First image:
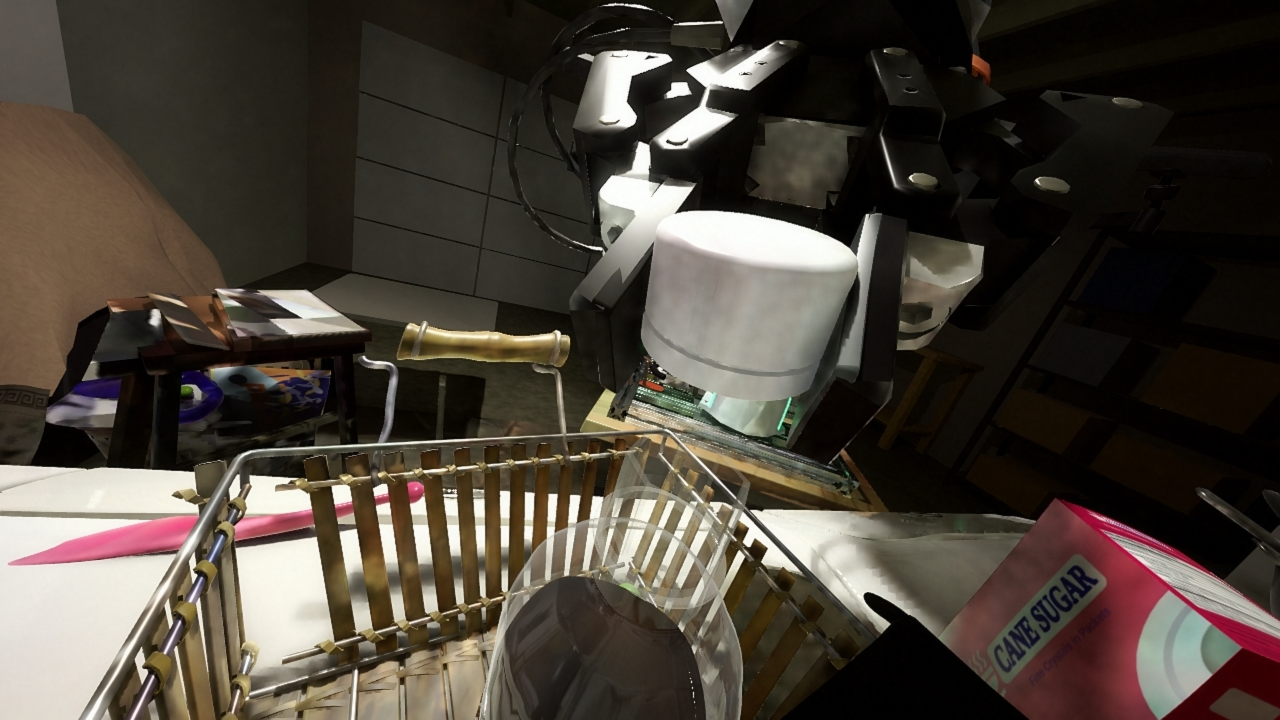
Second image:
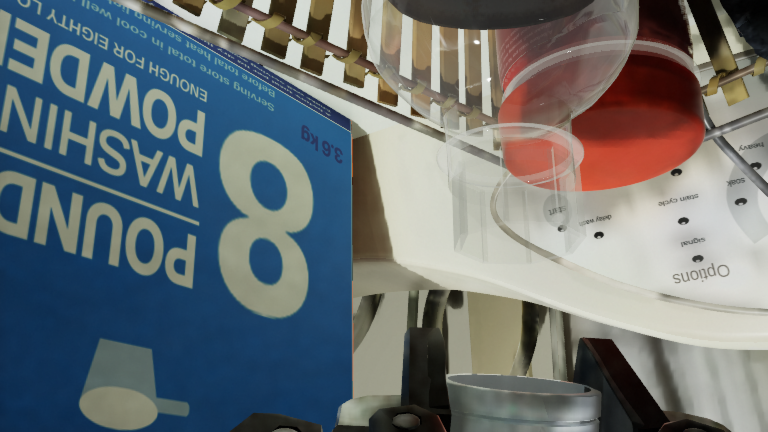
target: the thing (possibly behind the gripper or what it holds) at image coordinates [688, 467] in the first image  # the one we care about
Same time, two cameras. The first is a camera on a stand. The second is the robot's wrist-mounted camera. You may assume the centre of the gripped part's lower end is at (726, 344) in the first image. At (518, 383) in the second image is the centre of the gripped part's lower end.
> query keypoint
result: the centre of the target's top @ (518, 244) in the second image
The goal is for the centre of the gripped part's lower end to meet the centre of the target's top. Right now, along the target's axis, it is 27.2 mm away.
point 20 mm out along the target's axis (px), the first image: (721, 379)
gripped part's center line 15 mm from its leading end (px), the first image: (747, 262)
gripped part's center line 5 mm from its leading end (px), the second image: (516, 409)
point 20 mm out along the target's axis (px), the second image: (524, 342)
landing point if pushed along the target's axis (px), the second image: (509, 249)
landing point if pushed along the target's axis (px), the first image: (679, 471)
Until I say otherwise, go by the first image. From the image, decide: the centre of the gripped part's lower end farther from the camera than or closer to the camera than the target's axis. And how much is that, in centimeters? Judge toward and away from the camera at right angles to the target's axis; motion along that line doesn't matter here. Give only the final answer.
closer, 0.3 cm
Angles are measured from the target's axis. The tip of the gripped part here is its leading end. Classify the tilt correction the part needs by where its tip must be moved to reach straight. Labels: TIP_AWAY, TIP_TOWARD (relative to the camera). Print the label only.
TIP_TOWARD
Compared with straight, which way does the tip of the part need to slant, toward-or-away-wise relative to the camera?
Toward the camera
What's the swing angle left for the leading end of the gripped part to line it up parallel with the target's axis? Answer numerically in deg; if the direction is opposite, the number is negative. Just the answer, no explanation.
5
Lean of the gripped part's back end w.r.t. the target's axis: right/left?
left
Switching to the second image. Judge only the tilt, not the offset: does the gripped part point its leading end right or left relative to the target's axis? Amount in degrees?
right, 7°
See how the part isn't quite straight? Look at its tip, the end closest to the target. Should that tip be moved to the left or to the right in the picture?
Left
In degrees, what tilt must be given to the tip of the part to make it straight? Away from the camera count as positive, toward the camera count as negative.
+16°
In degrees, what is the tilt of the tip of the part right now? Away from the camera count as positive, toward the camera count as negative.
-16°
